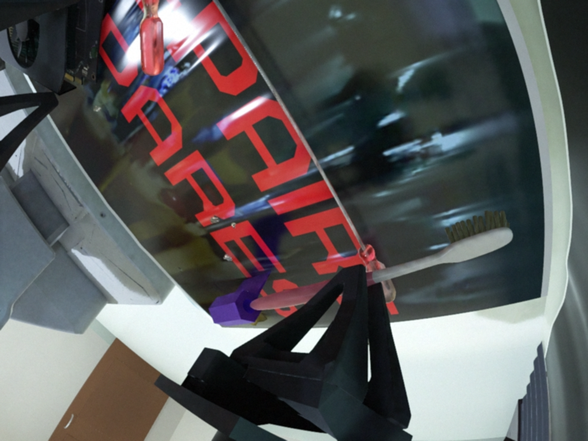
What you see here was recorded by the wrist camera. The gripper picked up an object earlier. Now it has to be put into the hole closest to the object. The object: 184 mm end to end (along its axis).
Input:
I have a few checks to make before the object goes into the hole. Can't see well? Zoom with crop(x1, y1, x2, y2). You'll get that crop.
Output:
crop(200, 280, 300, 380)
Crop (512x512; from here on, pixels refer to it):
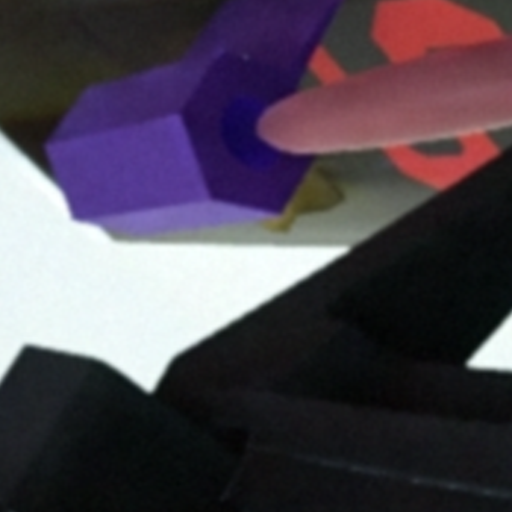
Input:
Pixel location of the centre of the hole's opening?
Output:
[252, 133]
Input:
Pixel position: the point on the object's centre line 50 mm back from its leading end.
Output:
[489, 83]
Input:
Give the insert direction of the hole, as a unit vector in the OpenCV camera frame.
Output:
[-0.71, 0.35, 0.61]
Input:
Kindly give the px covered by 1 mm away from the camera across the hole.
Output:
4.9
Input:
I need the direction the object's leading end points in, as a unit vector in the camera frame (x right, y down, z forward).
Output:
[-0.69, 0.34, 0.65]
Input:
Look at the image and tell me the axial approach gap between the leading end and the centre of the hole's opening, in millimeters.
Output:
9 mm
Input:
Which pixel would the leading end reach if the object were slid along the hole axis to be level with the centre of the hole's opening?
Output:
[231, 138]
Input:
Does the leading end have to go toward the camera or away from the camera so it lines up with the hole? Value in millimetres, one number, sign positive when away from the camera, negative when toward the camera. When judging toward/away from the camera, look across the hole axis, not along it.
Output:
4
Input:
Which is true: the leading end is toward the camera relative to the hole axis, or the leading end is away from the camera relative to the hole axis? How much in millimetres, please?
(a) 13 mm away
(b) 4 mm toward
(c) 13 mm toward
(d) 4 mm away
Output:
b
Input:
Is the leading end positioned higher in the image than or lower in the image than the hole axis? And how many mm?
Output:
0 mm
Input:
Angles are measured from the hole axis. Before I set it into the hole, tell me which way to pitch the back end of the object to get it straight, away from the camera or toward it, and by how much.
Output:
Away from the camera by 2°
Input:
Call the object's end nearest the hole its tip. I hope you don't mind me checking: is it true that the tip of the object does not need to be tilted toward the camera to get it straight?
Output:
No
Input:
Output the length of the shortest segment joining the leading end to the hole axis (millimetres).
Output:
4 mm
